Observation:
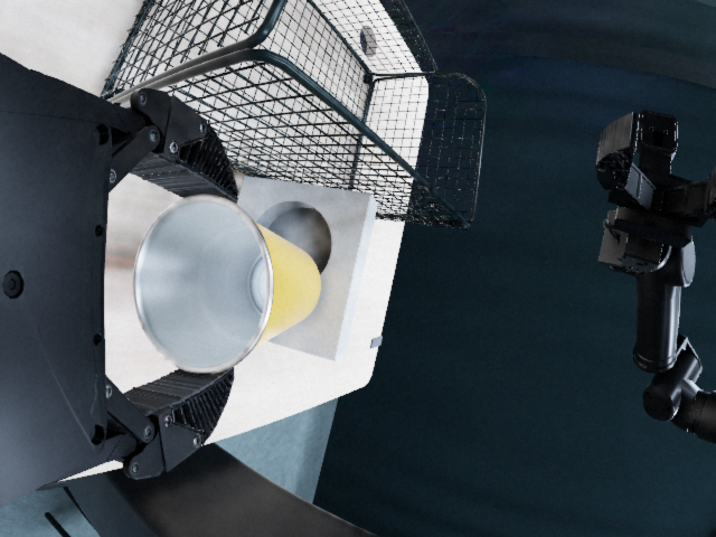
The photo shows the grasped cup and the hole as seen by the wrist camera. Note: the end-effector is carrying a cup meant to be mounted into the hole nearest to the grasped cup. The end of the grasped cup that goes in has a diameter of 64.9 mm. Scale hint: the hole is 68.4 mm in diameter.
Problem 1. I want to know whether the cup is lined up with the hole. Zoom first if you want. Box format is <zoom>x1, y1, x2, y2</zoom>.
<zoom>130, 140, 390, 400</zoom>
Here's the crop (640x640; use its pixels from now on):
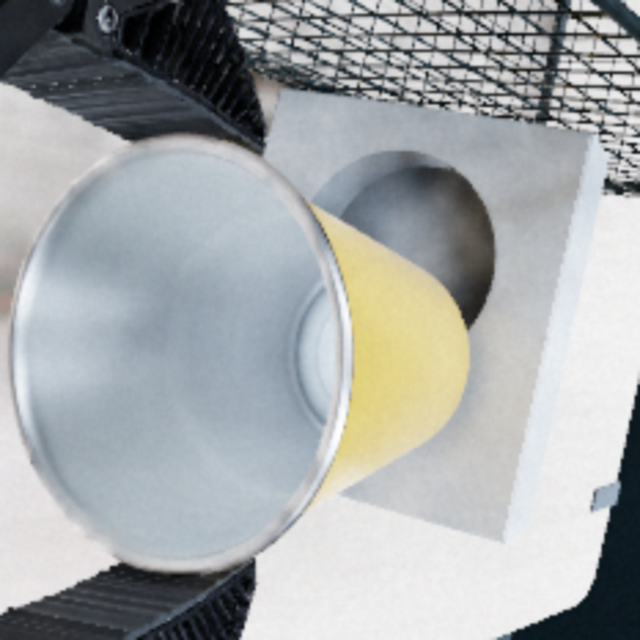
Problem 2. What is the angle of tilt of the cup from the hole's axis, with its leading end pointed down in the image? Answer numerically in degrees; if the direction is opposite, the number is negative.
0
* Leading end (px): [377, 356]
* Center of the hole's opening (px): [389, 258]
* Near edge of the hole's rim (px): [494, 271]
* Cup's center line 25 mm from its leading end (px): [342, 356]
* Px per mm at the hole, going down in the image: 3.2
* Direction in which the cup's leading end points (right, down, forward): [0.20, 0.05, 0.98]
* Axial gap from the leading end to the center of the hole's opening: 1.6 mm
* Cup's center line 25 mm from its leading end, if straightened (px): [343, 355]
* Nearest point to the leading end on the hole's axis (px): [387, 257]
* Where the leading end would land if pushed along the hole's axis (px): [379, 356]
